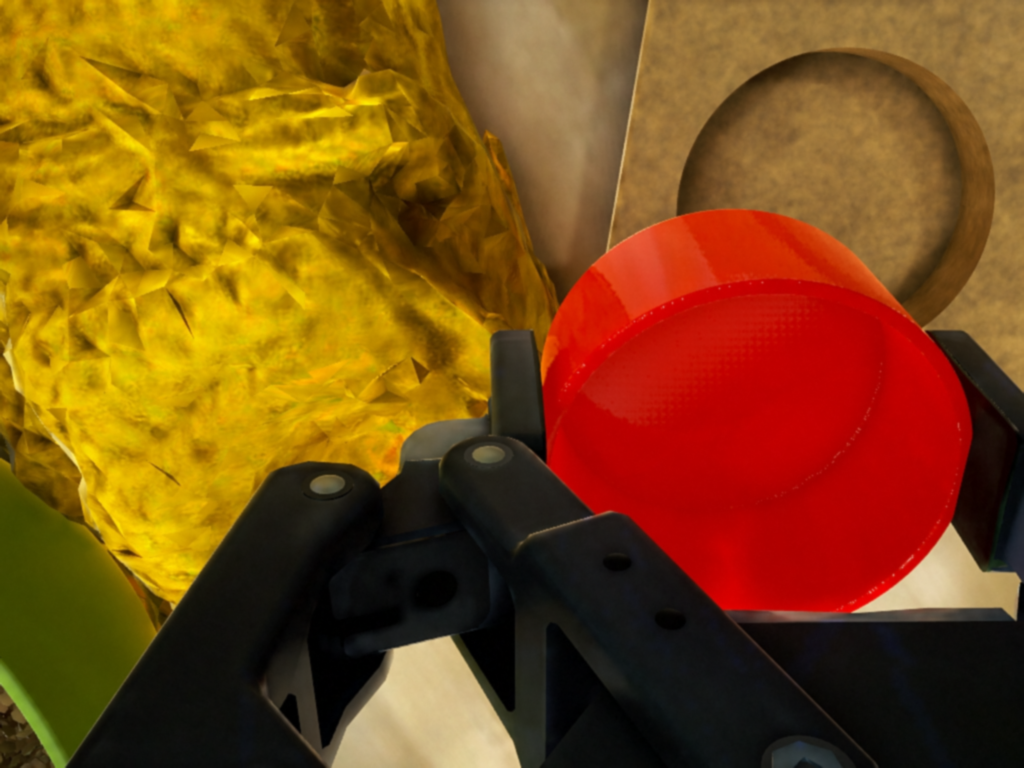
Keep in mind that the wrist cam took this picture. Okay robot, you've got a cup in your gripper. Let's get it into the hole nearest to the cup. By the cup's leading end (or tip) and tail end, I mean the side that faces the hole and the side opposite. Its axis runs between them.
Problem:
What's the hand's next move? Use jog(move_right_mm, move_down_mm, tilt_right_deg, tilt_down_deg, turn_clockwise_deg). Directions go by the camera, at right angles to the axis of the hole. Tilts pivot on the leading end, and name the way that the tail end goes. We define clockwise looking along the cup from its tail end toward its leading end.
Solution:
jog(25.8, -23.8, -4, -13, 0)
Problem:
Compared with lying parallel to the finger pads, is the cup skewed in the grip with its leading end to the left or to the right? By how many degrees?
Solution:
right, 1 degree
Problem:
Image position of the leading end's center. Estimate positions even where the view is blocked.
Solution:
[714, 371]
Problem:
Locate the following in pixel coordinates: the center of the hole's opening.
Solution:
[832, 210]
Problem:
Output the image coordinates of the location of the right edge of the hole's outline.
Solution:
[993, 211]
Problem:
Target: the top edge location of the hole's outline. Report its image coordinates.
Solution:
[846, 47]
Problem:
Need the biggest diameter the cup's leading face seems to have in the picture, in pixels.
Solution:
352 px
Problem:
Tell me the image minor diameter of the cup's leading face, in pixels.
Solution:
300 px
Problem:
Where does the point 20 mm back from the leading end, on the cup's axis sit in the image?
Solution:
[735, 432]
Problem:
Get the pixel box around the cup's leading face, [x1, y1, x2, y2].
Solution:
[543, 207, 890, 511]
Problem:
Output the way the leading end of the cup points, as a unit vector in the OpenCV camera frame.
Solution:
[0.01, -0.48, 0.88]
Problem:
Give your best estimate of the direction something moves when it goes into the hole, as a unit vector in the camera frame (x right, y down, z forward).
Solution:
[0.09, -0.27, 0.96]
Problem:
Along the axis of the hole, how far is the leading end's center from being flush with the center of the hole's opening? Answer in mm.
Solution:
Unclear from nearly end-on: probably 20 to 42 mm. A side view would help.
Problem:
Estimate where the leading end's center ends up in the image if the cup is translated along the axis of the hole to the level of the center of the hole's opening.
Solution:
[696, 323]
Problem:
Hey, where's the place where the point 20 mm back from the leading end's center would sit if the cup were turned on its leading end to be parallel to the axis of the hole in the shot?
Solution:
[727, 405]
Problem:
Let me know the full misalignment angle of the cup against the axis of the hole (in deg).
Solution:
14 degrees
